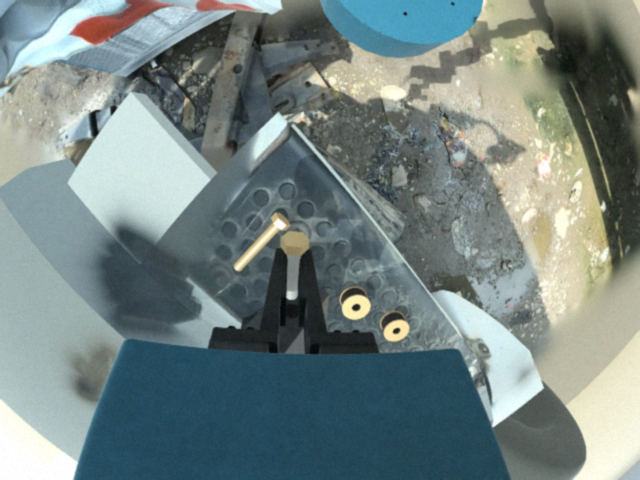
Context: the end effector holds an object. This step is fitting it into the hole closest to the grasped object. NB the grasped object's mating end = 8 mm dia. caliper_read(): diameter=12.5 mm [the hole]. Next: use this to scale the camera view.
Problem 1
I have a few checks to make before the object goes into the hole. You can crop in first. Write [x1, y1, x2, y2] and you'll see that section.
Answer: [260, 240, 360, 340]
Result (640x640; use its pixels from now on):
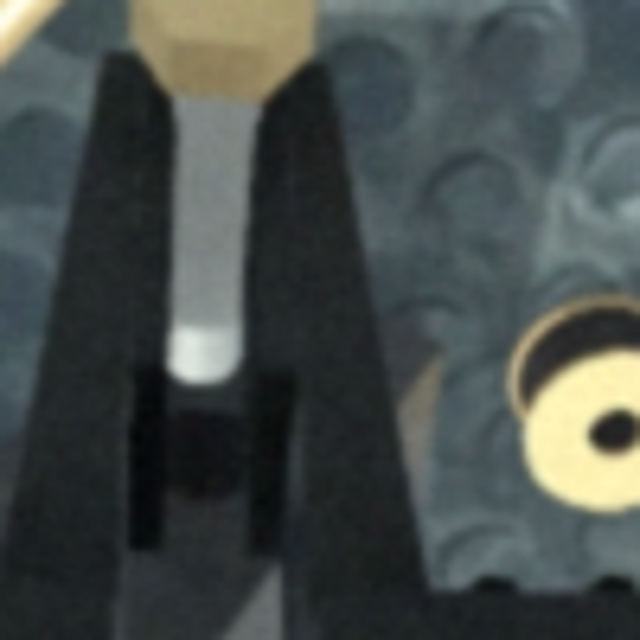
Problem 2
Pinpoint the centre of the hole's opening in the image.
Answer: (203, 453)
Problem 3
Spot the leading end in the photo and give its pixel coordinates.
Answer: (201, 355)
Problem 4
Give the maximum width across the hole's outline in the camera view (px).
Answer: 119 px
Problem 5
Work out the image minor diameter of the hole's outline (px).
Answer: 91 px
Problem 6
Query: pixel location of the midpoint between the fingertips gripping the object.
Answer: (211, 160)
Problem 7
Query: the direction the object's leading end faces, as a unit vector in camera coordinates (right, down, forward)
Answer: [-0.10, 0.79, 0.60]
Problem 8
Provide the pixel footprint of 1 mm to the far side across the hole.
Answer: 7.3
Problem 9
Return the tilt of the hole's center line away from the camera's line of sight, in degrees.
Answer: 39°
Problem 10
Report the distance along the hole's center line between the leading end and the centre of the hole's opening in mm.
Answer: 13.5 mm
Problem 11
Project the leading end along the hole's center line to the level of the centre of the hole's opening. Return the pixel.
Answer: (198, 439)
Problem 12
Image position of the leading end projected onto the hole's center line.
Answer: (206, 368)
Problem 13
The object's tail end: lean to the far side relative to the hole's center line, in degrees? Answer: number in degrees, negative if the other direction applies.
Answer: 0
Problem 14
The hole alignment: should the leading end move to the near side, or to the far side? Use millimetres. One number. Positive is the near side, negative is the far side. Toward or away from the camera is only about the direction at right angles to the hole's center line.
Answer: 1.8
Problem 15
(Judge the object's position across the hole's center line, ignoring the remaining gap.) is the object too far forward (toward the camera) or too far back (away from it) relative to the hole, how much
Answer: too far back, 1.8 mm
